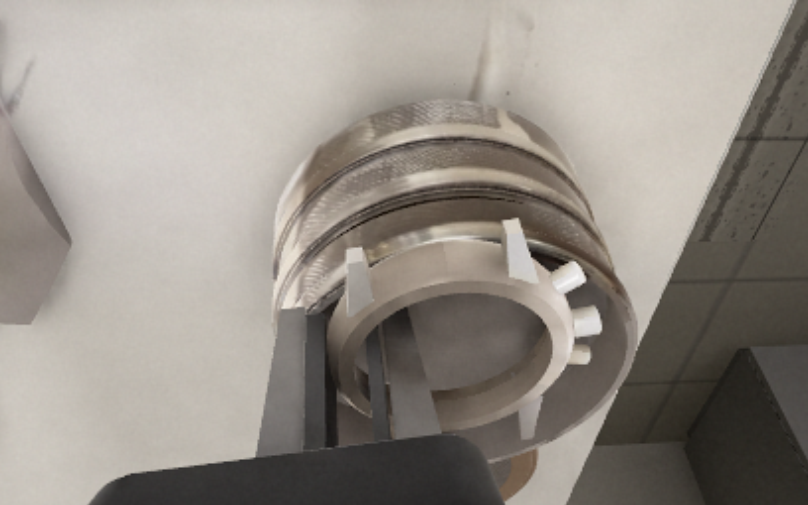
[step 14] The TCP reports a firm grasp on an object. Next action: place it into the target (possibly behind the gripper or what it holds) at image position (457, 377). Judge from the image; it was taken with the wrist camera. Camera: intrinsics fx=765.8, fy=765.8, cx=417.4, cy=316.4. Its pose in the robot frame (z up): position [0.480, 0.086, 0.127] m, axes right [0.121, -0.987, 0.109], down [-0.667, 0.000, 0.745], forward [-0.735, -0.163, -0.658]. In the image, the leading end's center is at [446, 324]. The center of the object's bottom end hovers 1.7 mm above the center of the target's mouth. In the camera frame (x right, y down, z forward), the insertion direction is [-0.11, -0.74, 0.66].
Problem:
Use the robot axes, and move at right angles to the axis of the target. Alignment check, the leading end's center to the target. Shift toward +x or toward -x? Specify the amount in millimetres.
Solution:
17 mm -x
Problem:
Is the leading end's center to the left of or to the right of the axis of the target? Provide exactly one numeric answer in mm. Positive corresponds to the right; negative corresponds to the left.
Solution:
0
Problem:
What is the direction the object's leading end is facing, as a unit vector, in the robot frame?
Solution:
[-0.03, 0.00, -1.00]
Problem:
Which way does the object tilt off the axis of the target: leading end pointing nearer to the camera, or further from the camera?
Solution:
further
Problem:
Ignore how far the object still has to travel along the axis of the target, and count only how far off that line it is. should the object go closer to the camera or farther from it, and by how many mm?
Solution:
farther from the camera, 18 mm
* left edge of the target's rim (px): [290, 407]
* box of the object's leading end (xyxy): [329, 234, 561, 395]
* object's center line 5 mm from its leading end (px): [450, 346]
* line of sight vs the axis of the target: 54°
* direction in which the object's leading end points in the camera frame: [-0.11, -0.72, 0.68]
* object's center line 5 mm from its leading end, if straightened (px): [450, 346]
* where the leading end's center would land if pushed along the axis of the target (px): [445, 316]
